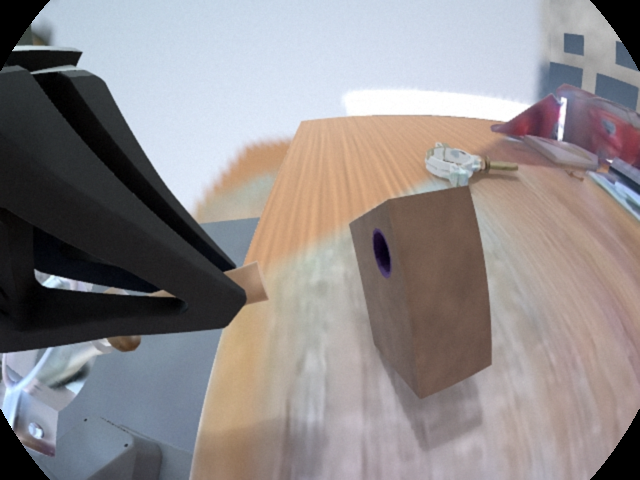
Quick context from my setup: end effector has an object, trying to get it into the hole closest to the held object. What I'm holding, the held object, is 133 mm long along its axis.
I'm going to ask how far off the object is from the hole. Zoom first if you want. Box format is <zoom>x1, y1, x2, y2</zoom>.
<zoom>210, 100, 440, 330</zoom>
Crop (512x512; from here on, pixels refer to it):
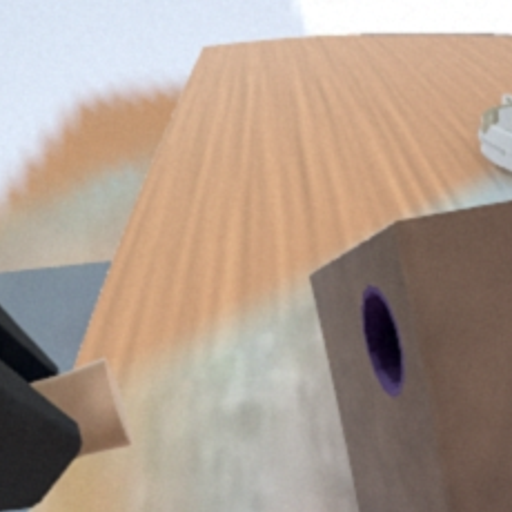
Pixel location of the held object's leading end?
(119, 401)
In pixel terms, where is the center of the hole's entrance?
(381, 341)
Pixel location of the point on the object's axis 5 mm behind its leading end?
(83, 412)
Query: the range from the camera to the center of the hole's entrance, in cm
8.1 cm
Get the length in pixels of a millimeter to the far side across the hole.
2.1
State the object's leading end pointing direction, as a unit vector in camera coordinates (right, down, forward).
[0.94, -0.29, 0.17]
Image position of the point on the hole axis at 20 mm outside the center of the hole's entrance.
(247, 373)
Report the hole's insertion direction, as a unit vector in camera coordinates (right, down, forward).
[0.97, -0.21, 0.08]
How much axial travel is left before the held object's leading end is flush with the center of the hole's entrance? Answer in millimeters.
37.5 mm
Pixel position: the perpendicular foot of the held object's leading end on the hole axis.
(126, 400)
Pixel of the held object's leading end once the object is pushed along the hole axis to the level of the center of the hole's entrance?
(394, 338)
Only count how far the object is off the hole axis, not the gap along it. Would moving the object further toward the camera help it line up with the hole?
No
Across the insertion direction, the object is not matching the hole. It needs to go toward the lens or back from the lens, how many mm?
Back from the lens, 5.8 mm.
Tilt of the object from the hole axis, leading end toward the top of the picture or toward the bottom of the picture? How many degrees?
5° up
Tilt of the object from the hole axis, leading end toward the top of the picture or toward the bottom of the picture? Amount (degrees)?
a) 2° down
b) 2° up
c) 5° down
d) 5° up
d
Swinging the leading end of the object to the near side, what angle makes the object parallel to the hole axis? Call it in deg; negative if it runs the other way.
4
